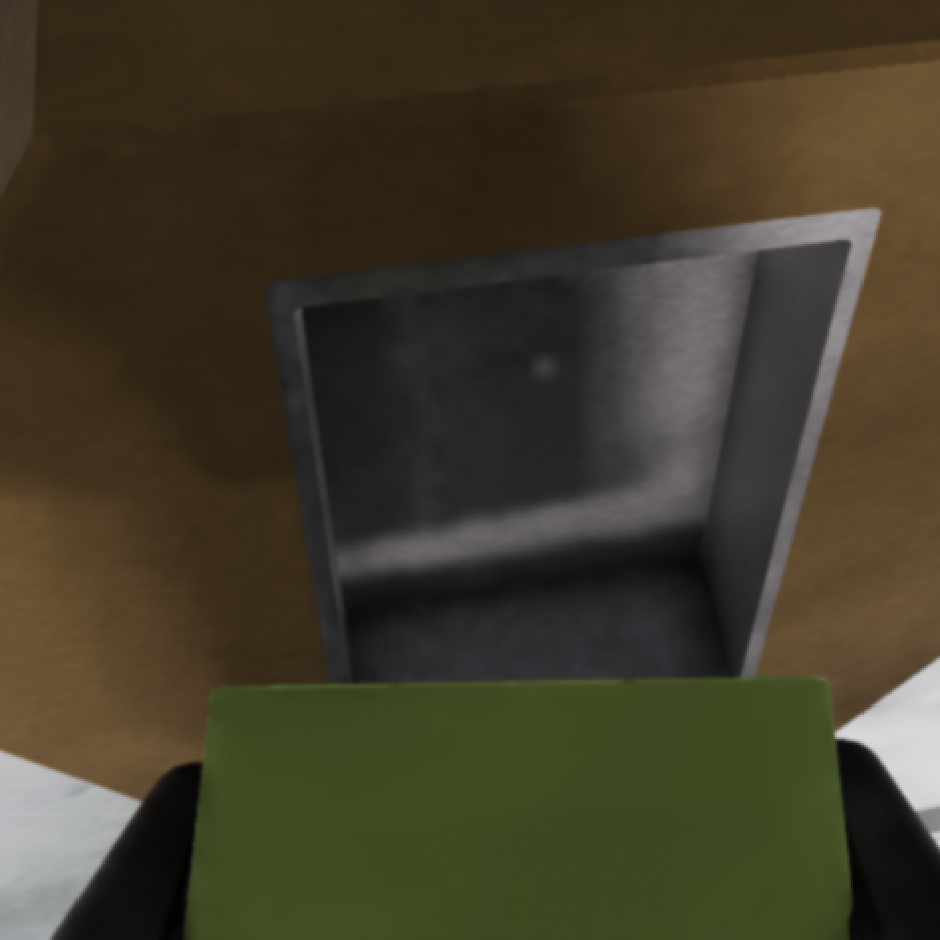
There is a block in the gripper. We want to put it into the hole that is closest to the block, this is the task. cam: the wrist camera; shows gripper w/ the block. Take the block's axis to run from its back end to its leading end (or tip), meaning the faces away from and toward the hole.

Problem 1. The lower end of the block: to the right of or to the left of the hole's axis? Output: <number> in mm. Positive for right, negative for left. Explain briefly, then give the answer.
Leading end at (526, 842), hole at (563, 543)
Gap along the axis ≈ 19.4 mm
Pushed straight in, it lands at (483, 579)
Its miss has a component of 84.8 px left
Scale that way ≈ 13.71 px/mm
Offset = 84.8 / 13.71 = 6.2 mm
Answer: -6.2
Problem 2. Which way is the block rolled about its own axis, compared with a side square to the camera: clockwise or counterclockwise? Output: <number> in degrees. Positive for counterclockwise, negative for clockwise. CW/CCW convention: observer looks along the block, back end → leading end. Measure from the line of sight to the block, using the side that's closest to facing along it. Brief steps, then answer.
Across its leading end, its midline runs from (285, 847) to (764, 837)
Square to the camera, that would run from (285, 847) to (764, 837)
So it's rolled about 0°
Answer: 0
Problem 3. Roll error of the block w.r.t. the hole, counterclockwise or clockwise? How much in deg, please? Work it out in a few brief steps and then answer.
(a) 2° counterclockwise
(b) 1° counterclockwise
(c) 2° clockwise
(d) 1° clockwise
Across its leading end, its midline runs from (285, 847) to (764, 837)
Matched to the hole, that would run from (284, 845) to (763, 839)
So it's rolled about 2° counterclockwise
Answer: a
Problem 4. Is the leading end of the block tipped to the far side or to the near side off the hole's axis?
Near side
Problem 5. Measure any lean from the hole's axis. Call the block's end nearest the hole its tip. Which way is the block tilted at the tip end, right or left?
Right
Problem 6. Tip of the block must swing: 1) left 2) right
1
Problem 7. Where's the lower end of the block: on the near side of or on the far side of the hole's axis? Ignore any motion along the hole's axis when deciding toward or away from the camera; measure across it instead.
Far side
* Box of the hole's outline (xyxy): [292, 237, 853, 758]
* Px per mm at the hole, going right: 13.8
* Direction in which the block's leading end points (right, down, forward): [-0.03, -0.81, 0.59]
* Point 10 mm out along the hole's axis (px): (589, 672)
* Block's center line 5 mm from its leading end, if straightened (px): (539, 919)
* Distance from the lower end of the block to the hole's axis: 6.9 mm
